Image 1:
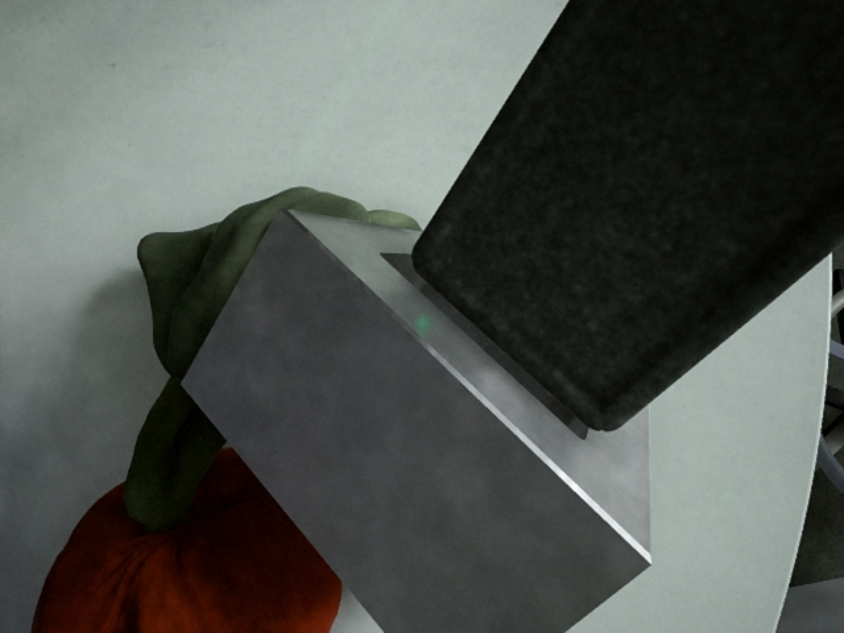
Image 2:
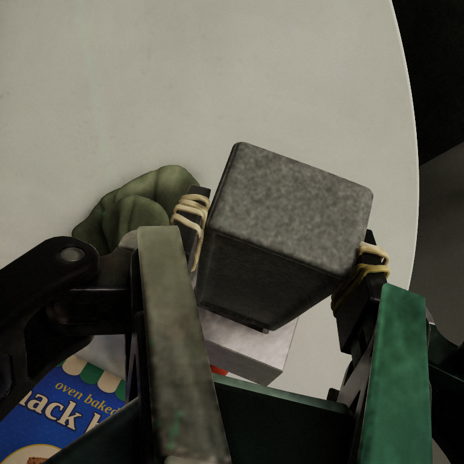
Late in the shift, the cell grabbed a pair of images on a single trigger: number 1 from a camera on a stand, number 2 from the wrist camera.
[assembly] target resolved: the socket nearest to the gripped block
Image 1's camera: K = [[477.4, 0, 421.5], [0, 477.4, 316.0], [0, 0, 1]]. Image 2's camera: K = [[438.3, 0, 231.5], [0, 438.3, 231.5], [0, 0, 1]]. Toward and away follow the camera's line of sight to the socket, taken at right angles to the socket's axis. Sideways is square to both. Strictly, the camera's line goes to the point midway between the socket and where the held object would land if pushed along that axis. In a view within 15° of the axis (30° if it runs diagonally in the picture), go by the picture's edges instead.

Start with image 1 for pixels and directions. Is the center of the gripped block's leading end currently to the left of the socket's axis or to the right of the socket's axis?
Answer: right

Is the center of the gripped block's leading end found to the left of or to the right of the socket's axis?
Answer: right

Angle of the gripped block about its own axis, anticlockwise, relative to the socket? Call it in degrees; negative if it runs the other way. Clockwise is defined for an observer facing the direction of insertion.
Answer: 2

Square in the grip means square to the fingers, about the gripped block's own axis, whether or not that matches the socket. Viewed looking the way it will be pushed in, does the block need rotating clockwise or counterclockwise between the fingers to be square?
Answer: counterclockwise

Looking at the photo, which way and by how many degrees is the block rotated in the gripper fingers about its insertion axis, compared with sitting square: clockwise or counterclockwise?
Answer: clockwise, 7°

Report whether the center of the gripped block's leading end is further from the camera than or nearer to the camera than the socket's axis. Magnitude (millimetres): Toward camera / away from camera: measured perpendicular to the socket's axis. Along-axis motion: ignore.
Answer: nearer, 0.7 mm

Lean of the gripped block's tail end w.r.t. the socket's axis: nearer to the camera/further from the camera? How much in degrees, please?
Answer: nearer, 10 deg
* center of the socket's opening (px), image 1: [498, 328]
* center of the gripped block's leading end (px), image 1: [521, 325]
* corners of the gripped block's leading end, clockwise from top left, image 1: [404, 267], [471, 247], [620, 374], [593, 438]
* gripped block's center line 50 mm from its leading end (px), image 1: [715, 100]
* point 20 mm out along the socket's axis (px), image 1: [560, 254]
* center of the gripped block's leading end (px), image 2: [241, 291]
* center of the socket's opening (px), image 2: [235, 291]
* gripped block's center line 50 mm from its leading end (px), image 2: [255, 268]
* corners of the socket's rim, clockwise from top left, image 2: [205, 251], [284, 282], [267, 335], [183, 300]
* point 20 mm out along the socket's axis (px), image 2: [241, 277]
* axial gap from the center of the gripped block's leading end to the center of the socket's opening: 3.9 mm
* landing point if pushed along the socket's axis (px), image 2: [240, 294]
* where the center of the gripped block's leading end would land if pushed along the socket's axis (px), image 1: [509, 339]
